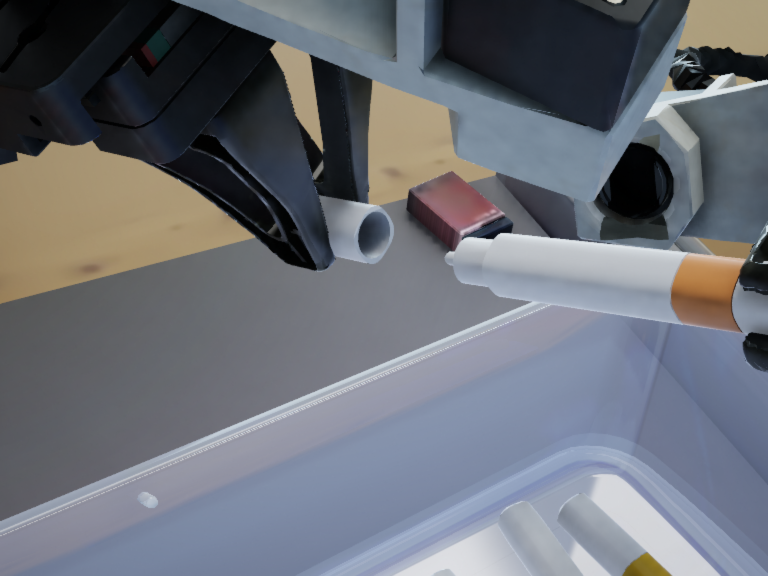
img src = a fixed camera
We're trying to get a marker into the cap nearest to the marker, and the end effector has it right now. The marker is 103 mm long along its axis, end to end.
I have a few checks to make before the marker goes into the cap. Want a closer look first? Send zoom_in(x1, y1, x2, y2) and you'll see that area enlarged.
zoom_in(300, 110, 580, 390)
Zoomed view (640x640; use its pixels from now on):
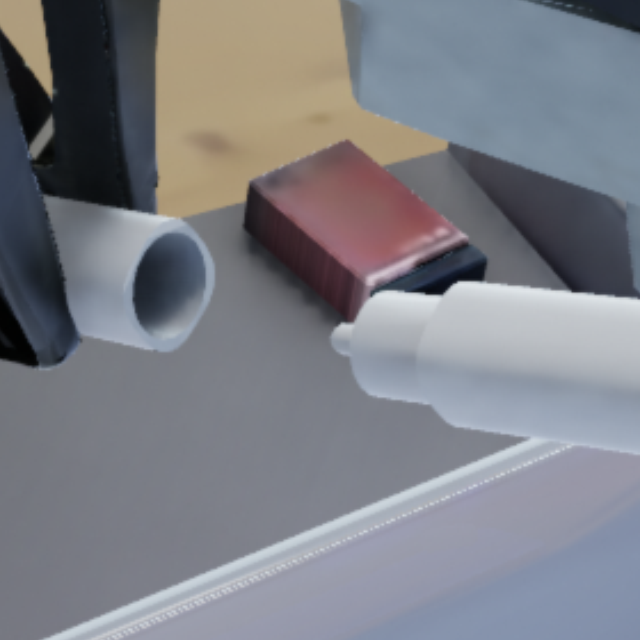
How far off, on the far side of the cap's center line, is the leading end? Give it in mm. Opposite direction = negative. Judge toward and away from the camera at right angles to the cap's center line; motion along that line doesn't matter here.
2.7
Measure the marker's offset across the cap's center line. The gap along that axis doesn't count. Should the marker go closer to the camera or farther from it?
Closer
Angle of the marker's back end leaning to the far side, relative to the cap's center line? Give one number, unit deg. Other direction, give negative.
-2
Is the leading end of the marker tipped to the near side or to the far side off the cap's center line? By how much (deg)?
Far side, 2°
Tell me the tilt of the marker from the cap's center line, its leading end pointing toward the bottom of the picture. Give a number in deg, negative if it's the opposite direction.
3
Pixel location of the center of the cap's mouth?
x=169, y=285
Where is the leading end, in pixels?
x=334, y=337
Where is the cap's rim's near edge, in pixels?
x=134, y=278
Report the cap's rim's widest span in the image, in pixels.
108 px
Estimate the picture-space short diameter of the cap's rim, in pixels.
71 px
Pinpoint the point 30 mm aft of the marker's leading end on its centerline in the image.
x=587, y=370
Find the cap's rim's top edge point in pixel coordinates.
x=180, y=232
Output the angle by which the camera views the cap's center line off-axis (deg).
49°
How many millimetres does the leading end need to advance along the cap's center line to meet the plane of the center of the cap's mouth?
20.0 mm
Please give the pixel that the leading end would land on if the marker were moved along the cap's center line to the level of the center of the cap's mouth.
x=183, y=306
